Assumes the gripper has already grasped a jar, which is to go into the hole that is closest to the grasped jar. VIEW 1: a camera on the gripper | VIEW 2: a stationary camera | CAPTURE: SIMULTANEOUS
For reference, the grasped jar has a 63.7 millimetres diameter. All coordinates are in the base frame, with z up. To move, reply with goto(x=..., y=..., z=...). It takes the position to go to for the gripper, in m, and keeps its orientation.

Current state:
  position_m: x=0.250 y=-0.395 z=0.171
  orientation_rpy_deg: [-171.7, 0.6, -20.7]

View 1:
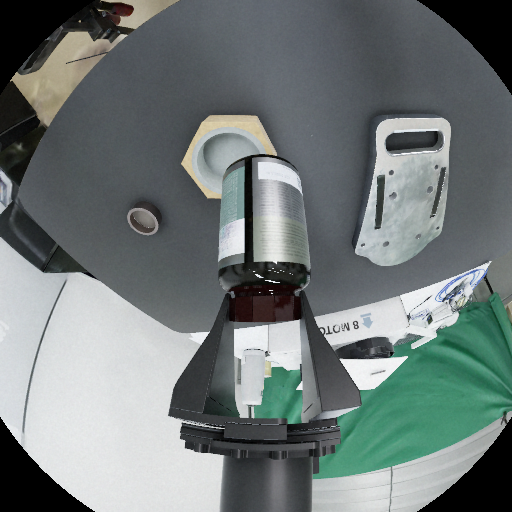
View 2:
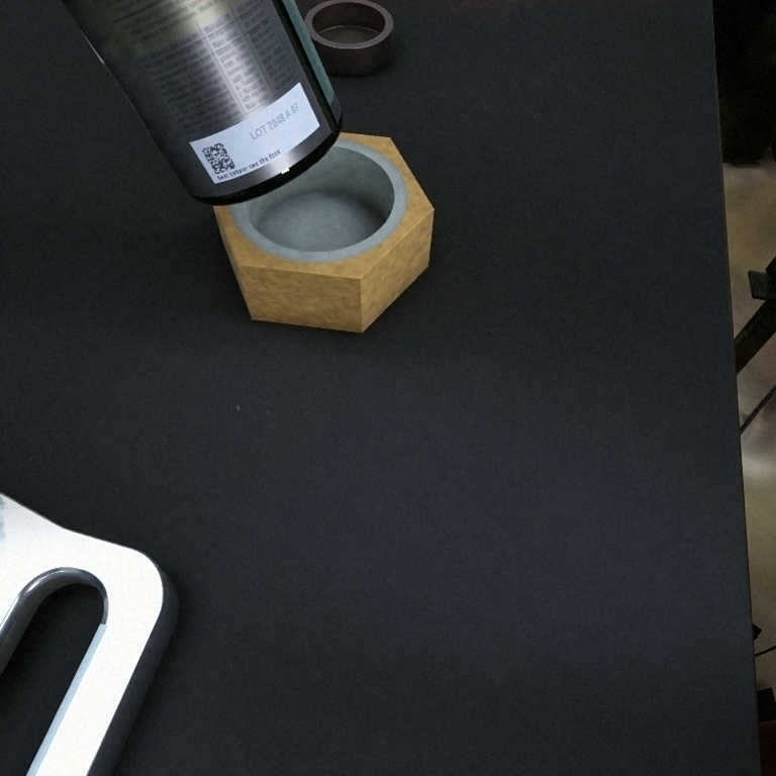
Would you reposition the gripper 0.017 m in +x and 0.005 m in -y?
goto(x=0.267, y=-0.400, z=0.171)
